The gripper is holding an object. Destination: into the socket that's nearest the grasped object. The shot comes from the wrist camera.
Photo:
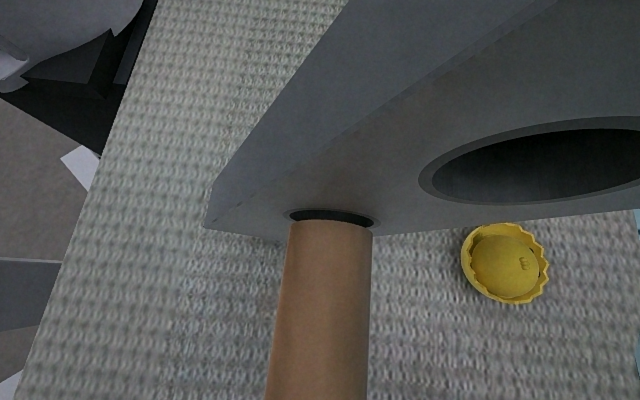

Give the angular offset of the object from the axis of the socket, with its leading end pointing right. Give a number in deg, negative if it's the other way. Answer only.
0

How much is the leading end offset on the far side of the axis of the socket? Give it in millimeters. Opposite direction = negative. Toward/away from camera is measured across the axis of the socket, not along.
-0.1

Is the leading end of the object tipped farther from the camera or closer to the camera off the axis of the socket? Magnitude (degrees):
4° farther

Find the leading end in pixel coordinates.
(330, 231)

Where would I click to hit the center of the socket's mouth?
(331, 220)

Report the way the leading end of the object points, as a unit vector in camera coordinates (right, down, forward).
[0.10, -0.93, 0.34]

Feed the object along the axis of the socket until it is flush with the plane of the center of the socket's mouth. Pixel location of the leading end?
(331, 220)

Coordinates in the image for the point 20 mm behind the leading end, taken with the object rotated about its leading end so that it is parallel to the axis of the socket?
(325, 293)
